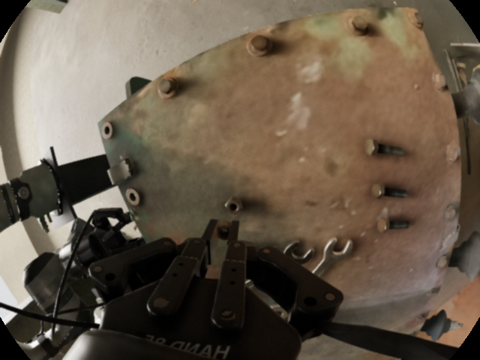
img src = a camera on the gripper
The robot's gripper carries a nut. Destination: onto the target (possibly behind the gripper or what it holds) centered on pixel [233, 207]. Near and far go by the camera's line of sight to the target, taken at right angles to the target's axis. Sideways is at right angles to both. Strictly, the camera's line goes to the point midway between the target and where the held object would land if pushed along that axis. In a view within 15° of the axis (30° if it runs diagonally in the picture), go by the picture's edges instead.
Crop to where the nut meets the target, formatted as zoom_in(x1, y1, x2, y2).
zoom_in(190, 170, 290, 270)
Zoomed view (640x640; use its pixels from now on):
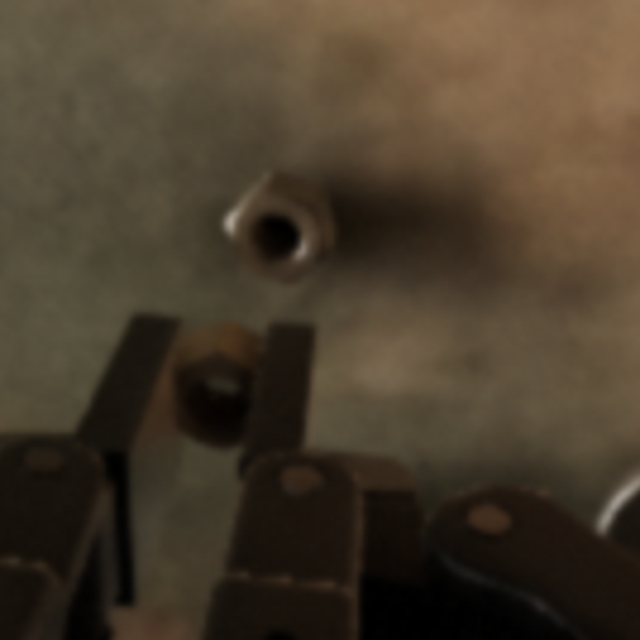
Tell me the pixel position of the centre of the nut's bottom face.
(227, 367)
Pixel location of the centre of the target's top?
(276, 238)
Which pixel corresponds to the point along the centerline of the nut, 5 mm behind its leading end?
(222, 388)
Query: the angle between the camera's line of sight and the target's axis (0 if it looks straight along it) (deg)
26
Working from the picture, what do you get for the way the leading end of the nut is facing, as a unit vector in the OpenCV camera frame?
[0.06, -0.35, 0.93]
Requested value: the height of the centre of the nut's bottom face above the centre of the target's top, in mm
26.0
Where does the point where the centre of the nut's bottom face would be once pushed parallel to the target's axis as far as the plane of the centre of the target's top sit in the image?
(268, 285)
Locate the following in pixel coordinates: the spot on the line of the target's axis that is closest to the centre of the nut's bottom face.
(235, 315)
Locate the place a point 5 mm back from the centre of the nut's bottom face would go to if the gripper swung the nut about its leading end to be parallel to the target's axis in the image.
(217, 385)
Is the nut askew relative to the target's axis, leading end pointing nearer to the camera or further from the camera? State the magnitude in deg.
2° nearer
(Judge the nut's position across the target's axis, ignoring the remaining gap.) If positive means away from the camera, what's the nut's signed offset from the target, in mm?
+7.8 mm
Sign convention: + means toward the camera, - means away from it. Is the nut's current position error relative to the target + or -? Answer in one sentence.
The error is -.
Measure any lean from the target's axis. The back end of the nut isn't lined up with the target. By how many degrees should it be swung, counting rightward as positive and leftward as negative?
-8°
